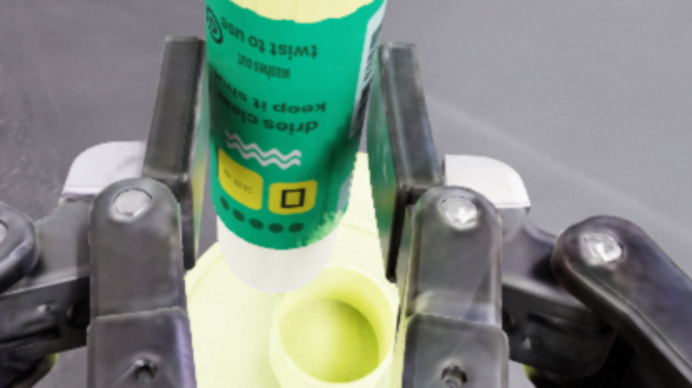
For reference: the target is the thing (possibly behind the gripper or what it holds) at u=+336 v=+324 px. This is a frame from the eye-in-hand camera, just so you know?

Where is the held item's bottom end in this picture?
(276, 245)
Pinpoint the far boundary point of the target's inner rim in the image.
(346, 268)
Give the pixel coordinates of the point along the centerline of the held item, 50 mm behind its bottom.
(285, 118)
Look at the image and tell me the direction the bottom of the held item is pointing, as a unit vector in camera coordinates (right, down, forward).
[-0.05, 0.62, 0.78]
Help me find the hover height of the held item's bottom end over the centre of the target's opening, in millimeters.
11.2 mm
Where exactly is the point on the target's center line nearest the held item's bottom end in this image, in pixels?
(340, 311)
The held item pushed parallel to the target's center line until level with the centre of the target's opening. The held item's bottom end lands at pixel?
(274, 260)
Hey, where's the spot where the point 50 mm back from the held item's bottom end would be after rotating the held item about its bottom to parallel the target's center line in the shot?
(284, 159)
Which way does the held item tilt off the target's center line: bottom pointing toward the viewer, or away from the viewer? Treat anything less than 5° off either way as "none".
toward
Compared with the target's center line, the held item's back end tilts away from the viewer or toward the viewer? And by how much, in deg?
away, 10°
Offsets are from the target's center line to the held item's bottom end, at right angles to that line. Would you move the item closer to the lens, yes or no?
Yes
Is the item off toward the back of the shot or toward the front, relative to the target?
Toward the back
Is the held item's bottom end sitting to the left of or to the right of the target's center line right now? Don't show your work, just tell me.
left
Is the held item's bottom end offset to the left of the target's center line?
yes
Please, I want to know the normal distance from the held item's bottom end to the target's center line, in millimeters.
21.3 mm
